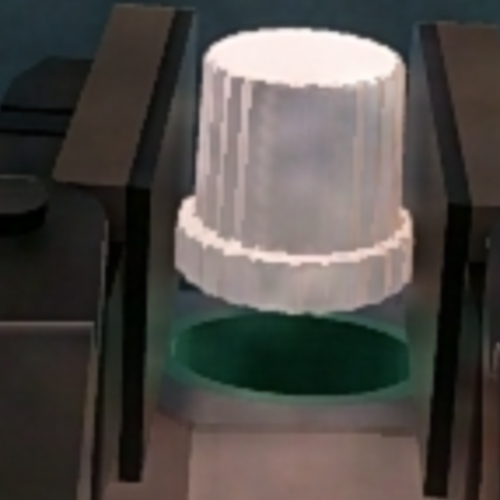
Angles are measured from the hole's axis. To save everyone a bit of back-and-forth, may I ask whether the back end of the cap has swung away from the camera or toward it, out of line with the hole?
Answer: Toward
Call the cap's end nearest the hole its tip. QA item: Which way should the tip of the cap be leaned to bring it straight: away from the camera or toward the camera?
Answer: The tip should be leaned 8° toward the camera.
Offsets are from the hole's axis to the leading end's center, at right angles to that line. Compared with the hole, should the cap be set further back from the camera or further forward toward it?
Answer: Further back
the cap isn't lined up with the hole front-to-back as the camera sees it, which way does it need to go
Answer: back, away from the camera
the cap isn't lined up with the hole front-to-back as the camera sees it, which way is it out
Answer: forward, toward the camera
